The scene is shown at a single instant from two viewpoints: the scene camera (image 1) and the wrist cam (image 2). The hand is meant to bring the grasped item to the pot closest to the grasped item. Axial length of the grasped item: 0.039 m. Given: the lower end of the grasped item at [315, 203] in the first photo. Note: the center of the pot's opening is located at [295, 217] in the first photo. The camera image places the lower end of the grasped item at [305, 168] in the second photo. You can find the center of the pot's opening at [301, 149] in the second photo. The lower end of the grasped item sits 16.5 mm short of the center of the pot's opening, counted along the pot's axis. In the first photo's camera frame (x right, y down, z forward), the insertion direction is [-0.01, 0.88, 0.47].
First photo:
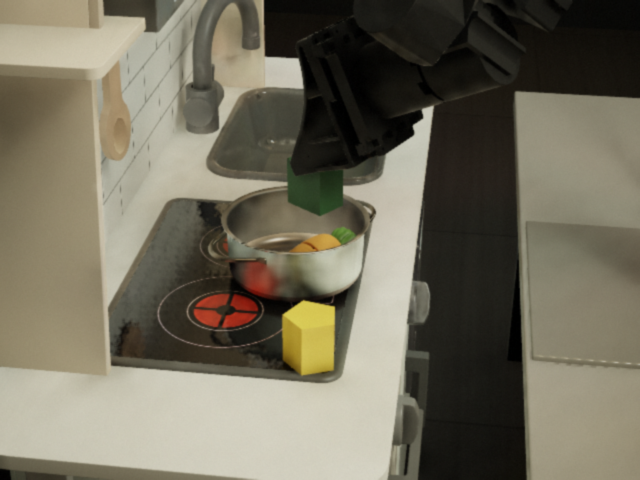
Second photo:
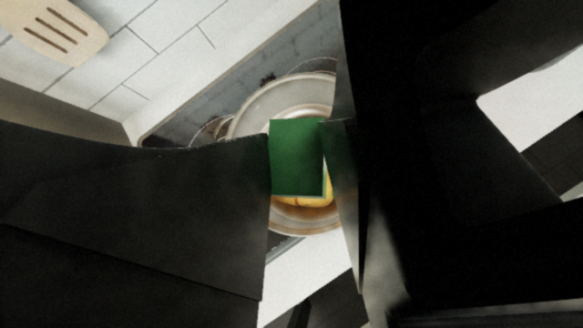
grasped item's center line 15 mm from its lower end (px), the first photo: [315, 187]
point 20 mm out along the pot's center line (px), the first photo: [295, 195]
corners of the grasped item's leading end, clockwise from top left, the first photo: [287, 202], [310, 191], [343, 205], [319, 216]
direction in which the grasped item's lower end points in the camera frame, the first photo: [0.01, 0.88, 0.47]
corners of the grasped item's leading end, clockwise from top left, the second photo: [286, 141], [327, 140], [326, 199], [283, 197]
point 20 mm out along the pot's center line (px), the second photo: [296, 142]
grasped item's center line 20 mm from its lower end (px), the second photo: [300, 163]
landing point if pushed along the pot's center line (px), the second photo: [308, 172]
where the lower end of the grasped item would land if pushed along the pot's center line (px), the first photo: [315, 221]
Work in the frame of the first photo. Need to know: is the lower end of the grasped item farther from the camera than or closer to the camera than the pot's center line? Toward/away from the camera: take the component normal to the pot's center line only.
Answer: closer
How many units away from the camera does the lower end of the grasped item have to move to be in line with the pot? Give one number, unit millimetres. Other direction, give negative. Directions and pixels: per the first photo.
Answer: +7.4
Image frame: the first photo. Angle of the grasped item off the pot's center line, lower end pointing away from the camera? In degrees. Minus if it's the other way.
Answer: 0
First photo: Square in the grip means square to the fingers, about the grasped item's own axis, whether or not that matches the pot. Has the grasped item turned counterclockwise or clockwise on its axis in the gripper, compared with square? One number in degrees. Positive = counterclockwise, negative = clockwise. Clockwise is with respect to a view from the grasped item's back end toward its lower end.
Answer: -11
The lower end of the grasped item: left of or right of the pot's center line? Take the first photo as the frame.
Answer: right
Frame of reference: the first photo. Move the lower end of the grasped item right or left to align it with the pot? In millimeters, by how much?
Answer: 15.9 mm left
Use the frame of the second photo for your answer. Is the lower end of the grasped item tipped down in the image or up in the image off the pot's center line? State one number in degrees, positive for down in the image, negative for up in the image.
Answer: +1
